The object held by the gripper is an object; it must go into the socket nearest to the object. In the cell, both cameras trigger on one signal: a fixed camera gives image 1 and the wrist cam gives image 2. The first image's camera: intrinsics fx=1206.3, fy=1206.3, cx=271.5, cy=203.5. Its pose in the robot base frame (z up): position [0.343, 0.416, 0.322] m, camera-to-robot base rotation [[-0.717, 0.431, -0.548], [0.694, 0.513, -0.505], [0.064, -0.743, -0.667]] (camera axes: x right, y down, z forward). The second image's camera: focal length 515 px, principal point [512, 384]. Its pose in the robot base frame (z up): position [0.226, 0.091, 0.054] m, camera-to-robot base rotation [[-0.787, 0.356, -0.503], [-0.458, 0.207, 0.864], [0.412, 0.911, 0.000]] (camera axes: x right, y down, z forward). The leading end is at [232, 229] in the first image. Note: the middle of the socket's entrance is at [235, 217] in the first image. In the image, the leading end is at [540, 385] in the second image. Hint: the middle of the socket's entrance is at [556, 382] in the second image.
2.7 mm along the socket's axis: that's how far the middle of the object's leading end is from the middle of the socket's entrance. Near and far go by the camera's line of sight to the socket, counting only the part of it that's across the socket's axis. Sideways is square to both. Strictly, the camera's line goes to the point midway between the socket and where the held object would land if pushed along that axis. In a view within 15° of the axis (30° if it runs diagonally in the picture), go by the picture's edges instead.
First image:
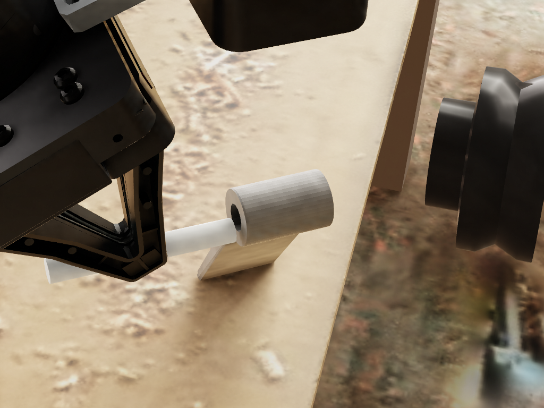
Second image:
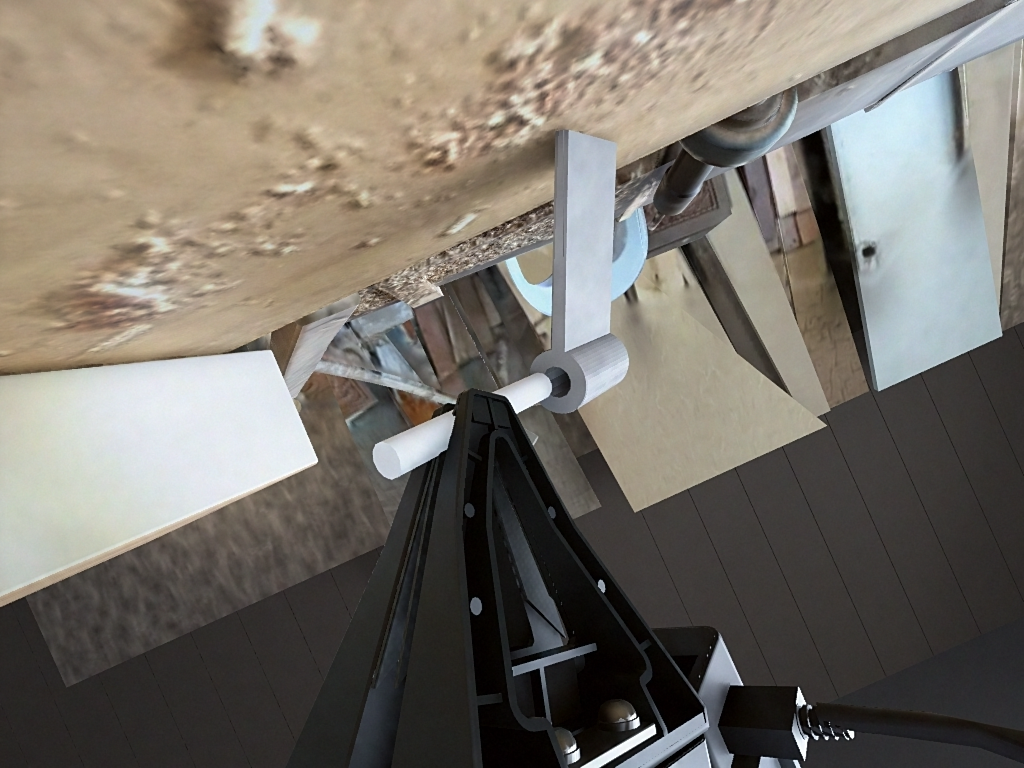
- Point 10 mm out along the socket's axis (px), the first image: [206, 224]
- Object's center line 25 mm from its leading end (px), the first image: [157, 246]
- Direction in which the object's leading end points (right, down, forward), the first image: [0.93, -0.20, 0.31]
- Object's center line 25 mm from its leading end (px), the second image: [489, 410]
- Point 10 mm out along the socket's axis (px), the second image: [538, 391]
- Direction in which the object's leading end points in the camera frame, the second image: [0.55, -0.24, 0.80]
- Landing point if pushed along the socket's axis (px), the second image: [544, 383]
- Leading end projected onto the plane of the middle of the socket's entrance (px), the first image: [240, 228]
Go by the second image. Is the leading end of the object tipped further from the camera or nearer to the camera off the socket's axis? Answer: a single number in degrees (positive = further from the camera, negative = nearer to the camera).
1
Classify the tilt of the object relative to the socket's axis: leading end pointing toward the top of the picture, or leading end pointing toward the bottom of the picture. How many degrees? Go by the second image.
0°
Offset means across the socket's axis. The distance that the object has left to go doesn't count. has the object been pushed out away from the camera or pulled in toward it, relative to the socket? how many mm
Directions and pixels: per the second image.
pushed out away from the camera, 3.9 mm
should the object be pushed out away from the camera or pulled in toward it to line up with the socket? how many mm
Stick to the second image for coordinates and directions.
pulled in toward the camera, 3.9 mm
